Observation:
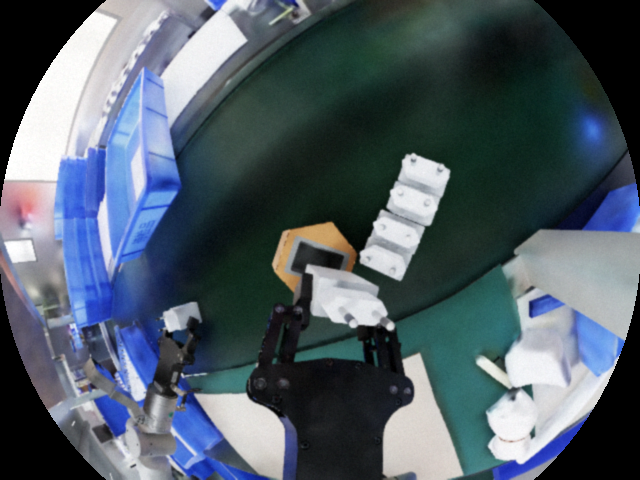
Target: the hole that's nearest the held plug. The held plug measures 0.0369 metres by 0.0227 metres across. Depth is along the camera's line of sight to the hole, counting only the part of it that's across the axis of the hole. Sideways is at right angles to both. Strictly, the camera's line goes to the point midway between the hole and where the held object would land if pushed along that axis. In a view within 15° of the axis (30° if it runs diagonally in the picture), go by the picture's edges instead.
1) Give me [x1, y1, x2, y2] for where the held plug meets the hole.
[220, 180, 400, 360]
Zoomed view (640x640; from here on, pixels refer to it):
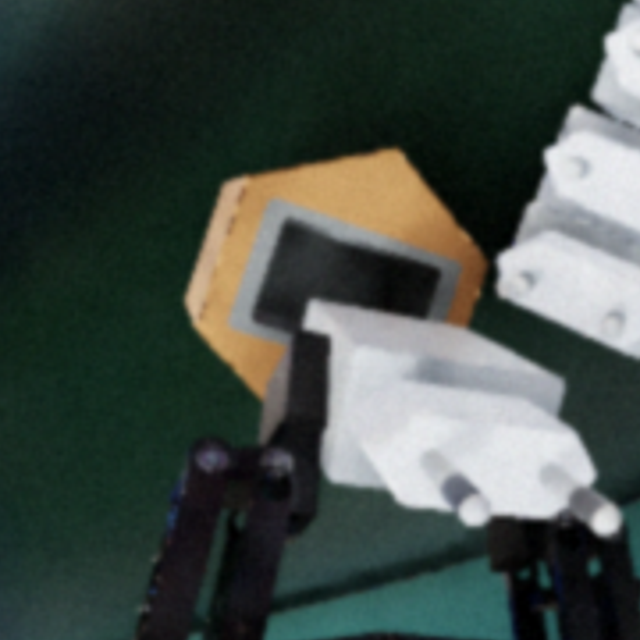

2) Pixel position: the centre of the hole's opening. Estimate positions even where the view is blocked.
(349, 294)

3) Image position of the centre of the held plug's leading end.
(380, 364)

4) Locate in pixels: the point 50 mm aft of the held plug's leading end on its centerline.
(454, 433)

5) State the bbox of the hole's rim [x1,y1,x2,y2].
[249, 214, 443, 369]

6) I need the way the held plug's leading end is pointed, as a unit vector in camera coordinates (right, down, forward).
[-0.21, -0.04, 0.98]

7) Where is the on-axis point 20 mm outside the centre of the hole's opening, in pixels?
(374, 306)

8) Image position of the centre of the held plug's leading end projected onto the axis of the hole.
(354, 297)

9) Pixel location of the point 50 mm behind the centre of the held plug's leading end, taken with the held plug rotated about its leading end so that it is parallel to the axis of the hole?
(470, 423)

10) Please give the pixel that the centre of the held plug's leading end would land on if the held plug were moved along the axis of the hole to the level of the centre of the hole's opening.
(374, 360)

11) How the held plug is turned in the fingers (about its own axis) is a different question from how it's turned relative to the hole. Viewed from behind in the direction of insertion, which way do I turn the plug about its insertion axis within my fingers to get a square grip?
Clockwise

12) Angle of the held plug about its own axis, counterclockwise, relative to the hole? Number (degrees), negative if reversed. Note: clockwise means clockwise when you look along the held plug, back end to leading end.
7

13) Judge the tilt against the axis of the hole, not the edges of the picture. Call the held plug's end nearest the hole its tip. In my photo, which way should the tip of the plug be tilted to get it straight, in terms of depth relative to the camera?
Toward the camera

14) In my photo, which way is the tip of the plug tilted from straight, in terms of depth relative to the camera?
Away from the camera

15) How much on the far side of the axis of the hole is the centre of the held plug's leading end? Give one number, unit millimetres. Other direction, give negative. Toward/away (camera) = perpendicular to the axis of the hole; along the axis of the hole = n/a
13

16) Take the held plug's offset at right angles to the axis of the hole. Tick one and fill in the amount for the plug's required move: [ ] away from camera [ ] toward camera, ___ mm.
Toward camera, 13 mm

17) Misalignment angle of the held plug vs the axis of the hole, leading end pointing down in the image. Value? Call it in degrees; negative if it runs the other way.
-3

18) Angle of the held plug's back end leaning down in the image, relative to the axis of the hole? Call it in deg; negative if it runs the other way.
3
